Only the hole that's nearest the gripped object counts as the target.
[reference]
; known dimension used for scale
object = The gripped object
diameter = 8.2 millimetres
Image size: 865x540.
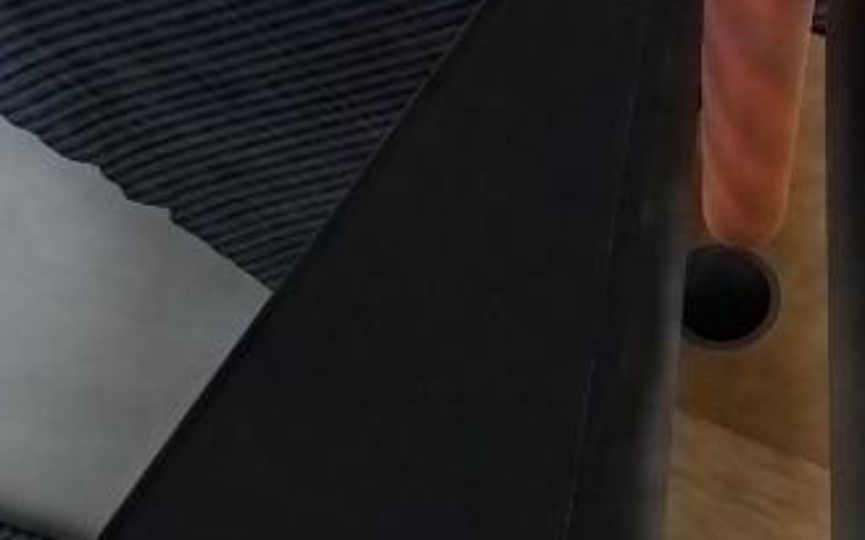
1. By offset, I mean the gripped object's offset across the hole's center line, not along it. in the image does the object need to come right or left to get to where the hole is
left
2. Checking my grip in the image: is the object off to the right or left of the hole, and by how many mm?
Right, 2.2 mm
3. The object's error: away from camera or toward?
Toward the camera.
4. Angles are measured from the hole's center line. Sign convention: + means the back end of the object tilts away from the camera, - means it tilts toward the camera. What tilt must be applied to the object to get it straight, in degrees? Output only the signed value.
+15
